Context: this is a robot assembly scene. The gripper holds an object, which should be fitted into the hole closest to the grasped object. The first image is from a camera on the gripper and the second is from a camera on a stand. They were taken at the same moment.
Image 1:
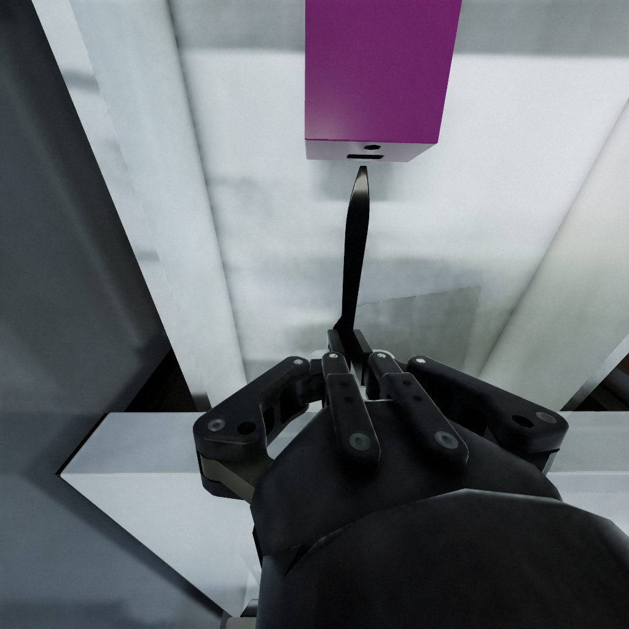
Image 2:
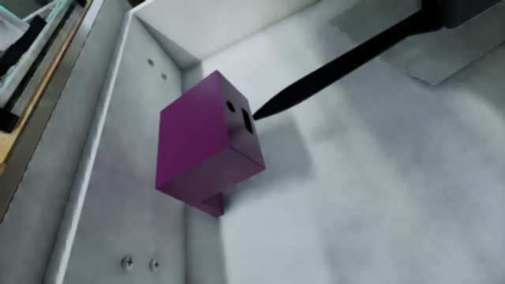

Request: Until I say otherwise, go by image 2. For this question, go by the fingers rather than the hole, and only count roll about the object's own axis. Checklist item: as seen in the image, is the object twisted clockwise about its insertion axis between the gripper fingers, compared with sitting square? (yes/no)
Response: No

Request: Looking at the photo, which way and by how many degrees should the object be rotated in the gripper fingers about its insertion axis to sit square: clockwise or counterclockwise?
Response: clockwise, 10°

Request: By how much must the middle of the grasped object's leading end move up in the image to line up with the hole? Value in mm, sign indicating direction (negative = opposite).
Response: +1

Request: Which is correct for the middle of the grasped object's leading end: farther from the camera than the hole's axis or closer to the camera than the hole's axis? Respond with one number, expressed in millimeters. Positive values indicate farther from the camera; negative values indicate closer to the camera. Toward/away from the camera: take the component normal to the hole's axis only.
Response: 0

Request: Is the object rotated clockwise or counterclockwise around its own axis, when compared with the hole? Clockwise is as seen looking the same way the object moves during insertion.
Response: Counterclockwise

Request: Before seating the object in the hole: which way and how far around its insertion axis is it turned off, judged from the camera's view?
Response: counterclockwise 8°
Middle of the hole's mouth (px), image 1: [364, 156]
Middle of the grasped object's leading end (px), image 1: [363, 166]
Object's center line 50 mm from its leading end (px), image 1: [354, 258]
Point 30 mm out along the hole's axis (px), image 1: [360, 216]
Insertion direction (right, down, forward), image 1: [0.02, -0.94, -0.35]
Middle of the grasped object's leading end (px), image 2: [253, 118]
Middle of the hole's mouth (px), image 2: [247, 120]
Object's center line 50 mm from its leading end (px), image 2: [328, 73]
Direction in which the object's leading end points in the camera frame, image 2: [-0.81, 0.45, 0.38]
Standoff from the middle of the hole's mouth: 4 mm
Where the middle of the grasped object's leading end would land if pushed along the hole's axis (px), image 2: [247, 121]
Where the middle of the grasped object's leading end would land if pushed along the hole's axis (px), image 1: [364, 157]
